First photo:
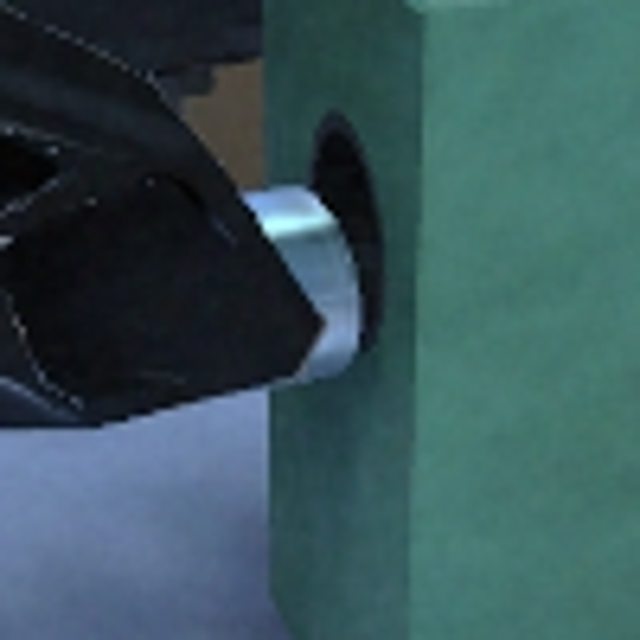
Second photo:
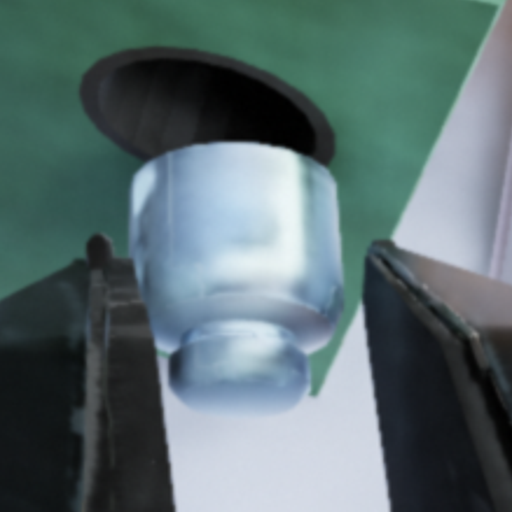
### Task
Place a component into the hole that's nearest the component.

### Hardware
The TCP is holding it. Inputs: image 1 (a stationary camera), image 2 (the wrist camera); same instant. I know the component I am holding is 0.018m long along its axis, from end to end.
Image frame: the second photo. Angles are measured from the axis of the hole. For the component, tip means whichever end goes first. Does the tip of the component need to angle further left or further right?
Further right
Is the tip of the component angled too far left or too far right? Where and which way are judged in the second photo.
Too far left
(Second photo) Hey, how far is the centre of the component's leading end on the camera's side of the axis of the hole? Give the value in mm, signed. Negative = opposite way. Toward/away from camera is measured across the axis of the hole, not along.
-2.5
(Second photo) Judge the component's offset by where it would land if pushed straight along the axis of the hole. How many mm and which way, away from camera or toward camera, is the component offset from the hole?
2.5 mm away from the camera.
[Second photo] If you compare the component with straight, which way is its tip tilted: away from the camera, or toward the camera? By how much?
Away from the camera, 2 degrees
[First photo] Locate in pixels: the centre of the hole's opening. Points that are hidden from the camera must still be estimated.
(344, 232)
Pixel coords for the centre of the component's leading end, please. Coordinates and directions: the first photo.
(309, 280)
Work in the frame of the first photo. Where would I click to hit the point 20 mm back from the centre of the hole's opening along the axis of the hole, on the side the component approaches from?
(124, 257)
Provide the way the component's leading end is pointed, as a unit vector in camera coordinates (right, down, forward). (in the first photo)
[0.95, -0.19, 0.25]
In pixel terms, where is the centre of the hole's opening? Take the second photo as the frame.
(205, 122)
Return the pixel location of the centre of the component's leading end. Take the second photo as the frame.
(232, 190)
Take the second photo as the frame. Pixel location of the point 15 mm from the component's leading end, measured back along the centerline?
(238, 358)
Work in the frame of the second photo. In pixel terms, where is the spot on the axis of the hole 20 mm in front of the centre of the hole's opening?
(145, 339)
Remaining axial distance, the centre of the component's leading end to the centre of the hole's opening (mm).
4.2 mm
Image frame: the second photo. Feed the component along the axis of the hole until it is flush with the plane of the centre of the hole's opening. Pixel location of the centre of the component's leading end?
(243, 148)
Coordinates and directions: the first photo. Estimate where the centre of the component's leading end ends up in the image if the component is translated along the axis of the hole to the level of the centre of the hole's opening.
(357, 275)
